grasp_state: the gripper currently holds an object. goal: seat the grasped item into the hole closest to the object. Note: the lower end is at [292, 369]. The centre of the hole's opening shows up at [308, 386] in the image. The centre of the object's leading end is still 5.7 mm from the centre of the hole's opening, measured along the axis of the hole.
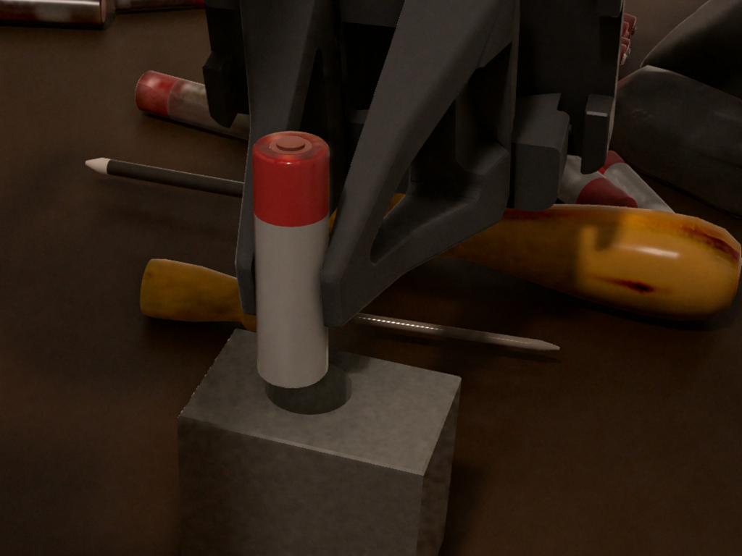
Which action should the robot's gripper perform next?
Swing the object's top 4 degrees toward the viewer, pivoting on its lower end. Shift the object 3.4 mm to the right and 2.0 mm away from the viewer. Then slide it straight in.
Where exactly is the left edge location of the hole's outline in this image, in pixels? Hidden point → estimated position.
[264, 385]
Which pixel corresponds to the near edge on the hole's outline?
[308, 414]
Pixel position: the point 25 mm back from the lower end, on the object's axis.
[291, 261]
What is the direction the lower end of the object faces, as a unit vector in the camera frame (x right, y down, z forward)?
[-0.02, 0.87, 0.50]
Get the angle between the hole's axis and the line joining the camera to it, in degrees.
52
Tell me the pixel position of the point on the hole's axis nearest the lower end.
[309, 364]
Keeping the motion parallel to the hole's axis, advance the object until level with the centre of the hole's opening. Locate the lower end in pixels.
[292, 392]
